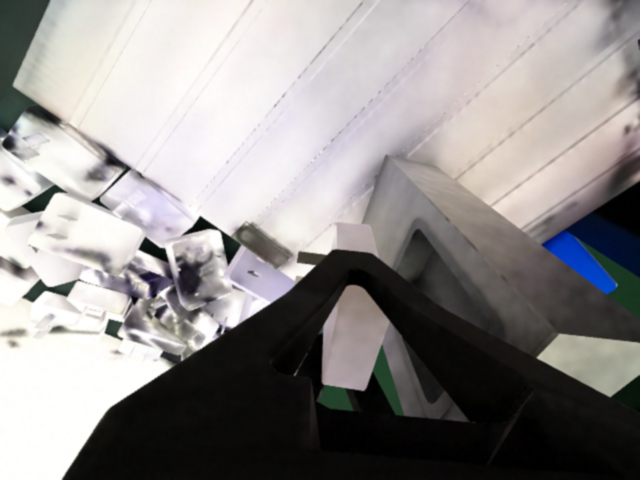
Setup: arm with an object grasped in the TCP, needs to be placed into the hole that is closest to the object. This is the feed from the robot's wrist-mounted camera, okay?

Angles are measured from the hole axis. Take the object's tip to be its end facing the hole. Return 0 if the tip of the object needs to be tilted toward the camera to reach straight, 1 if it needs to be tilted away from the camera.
1
